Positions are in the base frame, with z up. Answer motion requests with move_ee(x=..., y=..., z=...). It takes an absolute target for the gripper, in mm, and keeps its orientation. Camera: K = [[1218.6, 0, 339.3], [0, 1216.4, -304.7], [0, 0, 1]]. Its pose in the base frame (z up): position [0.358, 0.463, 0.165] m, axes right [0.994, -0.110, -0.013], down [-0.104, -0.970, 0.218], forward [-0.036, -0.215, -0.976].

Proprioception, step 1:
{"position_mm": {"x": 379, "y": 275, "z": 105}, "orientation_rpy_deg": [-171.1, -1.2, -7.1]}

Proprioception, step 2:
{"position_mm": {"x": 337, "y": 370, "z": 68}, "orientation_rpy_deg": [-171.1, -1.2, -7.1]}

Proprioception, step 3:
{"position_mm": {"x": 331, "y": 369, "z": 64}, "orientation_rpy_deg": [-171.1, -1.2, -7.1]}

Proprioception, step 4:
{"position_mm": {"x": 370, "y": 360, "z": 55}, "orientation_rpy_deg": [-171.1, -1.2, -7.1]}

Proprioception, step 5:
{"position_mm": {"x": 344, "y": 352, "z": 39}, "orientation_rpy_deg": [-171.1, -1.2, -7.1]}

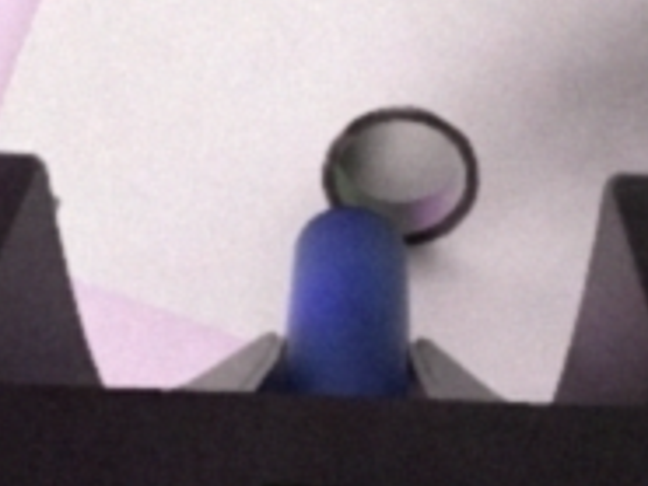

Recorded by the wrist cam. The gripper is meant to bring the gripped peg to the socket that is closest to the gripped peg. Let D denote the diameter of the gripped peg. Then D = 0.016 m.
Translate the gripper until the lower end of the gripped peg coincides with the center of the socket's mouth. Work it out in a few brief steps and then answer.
Now at {"x": 344, "y": 352, "z": 39}
Move by {"x": 8, "y": 10, "z": -2}
x: 344 + 8 = 352
y: 352 + 10 = 362
z: 39 - 2 = 37
Answer: move_ee(x=352, y=362, z=37)

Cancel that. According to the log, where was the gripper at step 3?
{"x": 331, "y": 369, "z": 64}
